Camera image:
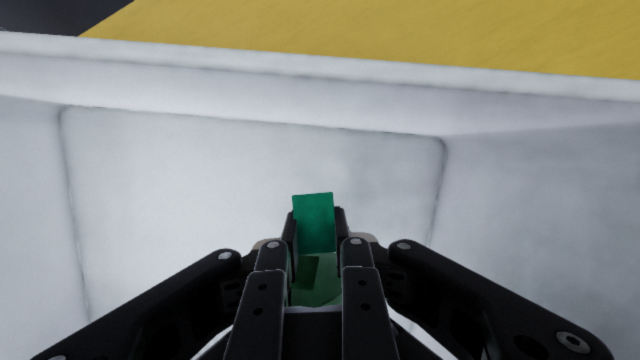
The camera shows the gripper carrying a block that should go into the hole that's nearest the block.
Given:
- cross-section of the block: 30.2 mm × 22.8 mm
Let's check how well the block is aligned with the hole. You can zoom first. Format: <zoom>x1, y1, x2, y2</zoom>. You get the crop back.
<zoom>230, 170, 380, 320</zoom>
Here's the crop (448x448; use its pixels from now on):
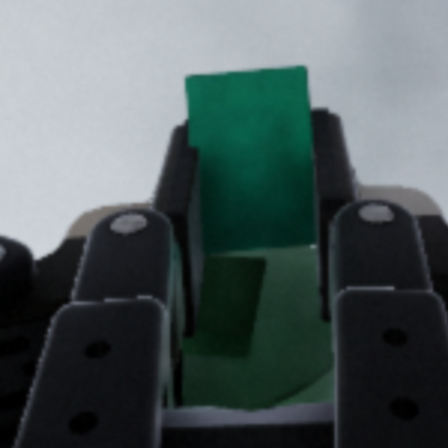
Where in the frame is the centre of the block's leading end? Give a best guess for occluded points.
(262, 232)
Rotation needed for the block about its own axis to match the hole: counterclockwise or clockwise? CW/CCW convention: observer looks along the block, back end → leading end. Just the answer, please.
clockwise
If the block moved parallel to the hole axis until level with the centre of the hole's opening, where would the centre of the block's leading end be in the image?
(262, 282)
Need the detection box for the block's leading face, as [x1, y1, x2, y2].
[197, 213, 323, 255]
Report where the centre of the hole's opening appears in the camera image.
(194, 298)
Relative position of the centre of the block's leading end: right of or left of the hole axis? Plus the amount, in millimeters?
right, 14 mm
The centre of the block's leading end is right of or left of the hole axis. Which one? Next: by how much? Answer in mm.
right, 14 mm
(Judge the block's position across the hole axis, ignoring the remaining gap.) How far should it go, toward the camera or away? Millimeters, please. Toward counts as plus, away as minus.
+5 mm
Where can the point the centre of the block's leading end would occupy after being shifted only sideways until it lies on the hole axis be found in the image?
(193, 247)
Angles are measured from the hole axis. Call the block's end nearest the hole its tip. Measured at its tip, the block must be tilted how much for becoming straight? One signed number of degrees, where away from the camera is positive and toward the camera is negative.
+17°
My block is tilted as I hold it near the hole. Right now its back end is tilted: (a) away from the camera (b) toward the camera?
a
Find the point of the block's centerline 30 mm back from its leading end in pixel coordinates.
(250, 84)
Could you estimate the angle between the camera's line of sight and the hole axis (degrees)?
57°
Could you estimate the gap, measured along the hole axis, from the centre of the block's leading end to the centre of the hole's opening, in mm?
11 mm
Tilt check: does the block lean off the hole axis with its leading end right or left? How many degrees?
right, 4°
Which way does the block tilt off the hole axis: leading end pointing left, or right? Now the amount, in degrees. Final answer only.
right, 4°
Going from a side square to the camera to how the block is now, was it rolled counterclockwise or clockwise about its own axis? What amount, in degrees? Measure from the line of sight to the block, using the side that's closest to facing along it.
clockwise, 2°
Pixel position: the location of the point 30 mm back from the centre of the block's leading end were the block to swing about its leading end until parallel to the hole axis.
(262, 90)
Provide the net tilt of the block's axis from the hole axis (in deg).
17°
